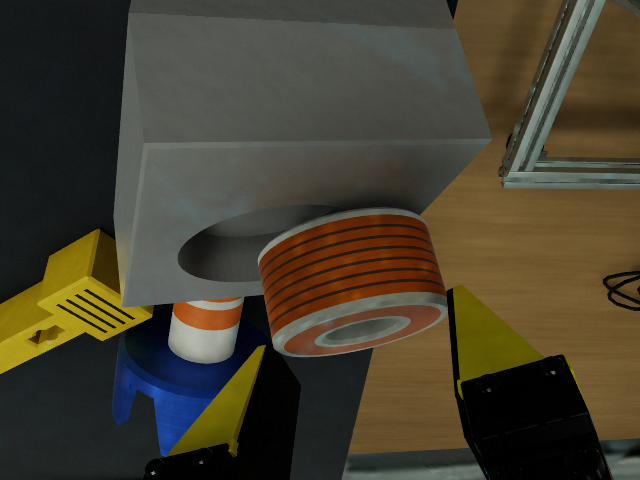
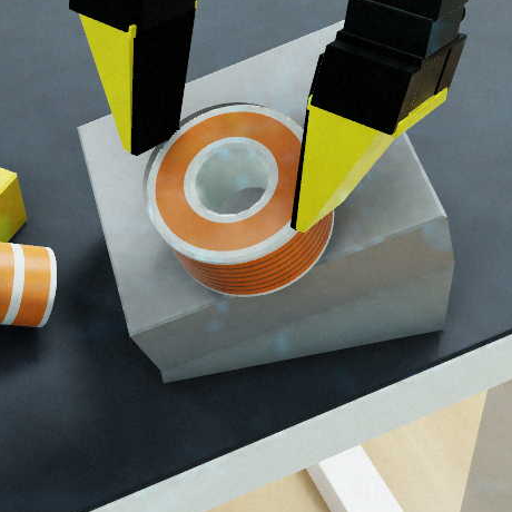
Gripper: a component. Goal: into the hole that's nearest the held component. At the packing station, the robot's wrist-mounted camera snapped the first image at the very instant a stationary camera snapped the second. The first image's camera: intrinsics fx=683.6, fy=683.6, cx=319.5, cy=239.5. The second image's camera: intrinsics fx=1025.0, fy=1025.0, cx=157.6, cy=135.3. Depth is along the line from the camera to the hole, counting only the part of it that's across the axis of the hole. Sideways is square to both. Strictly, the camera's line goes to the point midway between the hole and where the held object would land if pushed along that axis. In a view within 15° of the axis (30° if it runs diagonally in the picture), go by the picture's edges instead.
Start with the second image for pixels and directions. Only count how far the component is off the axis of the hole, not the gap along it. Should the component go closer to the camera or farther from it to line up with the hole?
Farther
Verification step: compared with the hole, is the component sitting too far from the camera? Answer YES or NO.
NO
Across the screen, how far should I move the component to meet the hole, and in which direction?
1.0 mm to the left
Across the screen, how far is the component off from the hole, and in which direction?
1.0 mm to the right
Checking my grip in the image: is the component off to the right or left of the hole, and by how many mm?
Right, 1.0 mm
